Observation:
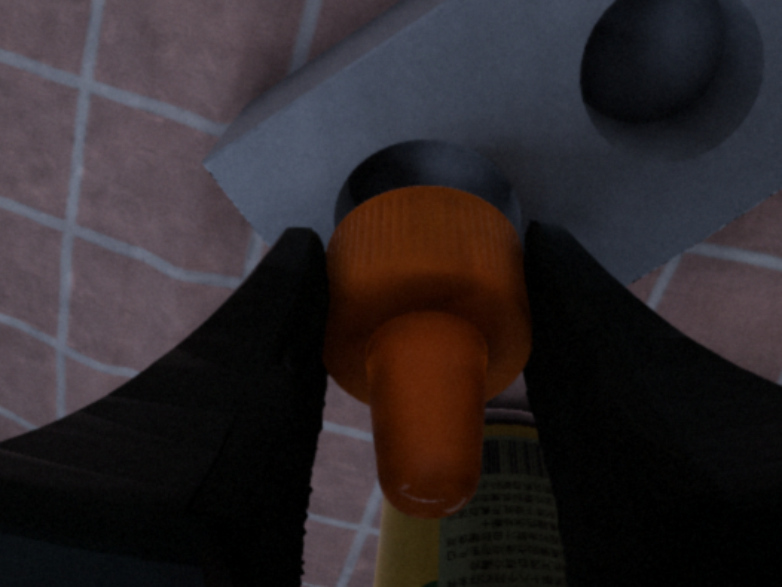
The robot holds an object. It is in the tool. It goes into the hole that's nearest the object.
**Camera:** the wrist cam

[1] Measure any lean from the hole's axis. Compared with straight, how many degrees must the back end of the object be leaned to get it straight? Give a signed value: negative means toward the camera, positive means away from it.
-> -7°
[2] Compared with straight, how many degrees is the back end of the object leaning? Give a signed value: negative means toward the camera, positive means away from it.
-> +7°
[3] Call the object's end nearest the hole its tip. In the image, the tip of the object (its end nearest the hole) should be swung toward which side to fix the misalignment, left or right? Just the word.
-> right
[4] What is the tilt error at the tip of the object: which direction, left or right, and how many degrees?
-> Left, 4°
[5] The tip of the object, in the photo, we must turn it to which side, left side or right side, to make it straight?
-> right
